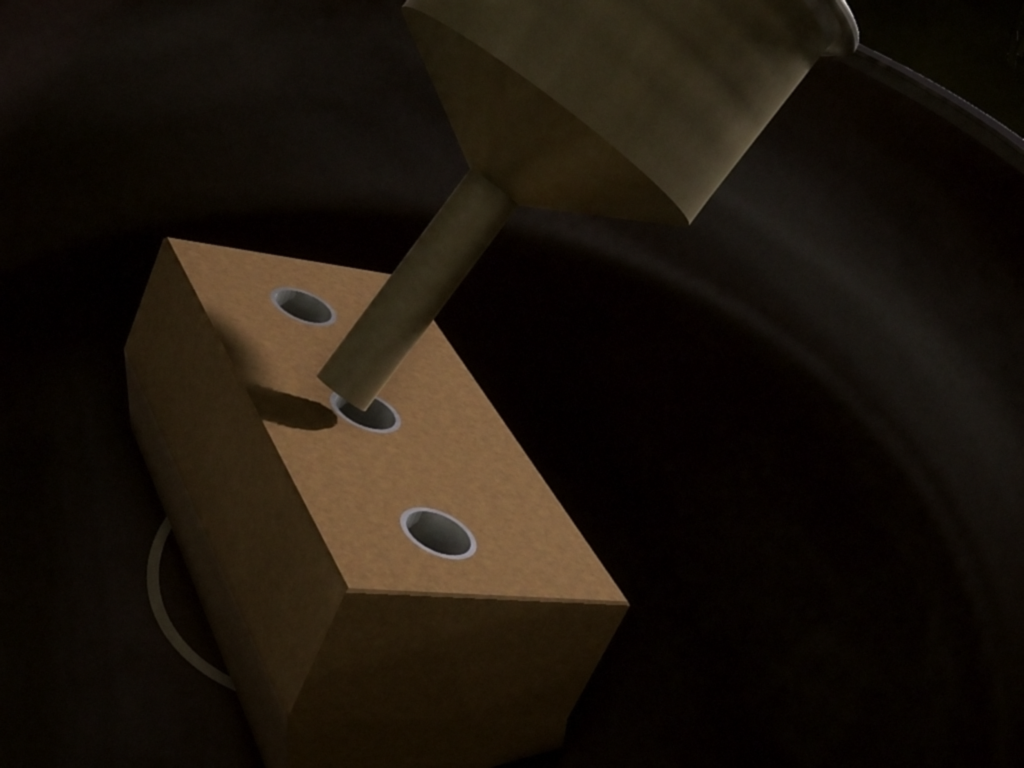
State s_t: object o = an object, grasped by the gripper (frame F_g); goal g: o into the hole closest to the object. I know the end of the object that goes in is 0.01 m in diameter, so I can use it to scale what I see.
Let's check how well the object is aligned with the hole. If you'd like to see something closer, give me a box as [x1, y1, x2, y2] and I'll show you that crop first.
[170, 180, 500, 510]
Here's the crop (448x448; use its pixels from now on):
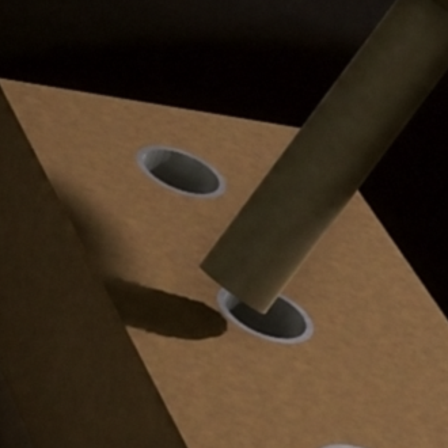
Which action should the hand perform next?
Swing the object's back end 13° left and 22° towards the camera, pivoting on its leading end. Move the object 4.9 mm right and 7.0 mm away from the camera. Then guide it straight in.
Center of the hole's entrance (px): (265,312)
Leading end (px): (232,289)
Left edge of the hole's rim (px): (225,295)
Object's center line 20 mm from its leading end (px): (329,158)
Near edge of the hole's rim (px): (257,332)
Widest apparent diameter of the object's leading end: 82 px
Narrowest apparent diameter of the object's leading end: 8 px
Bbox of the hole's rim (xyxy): [224, 287, 306, 338]
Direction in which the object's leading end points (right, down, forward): [-0.60, 0.80, 0.03]
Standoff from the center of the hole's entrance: 4.8 mm
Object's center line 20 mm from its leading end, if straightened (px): (291,152)
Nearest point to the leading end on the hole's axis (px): (279,281)
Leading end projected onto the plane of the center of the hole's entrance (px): (218,321)
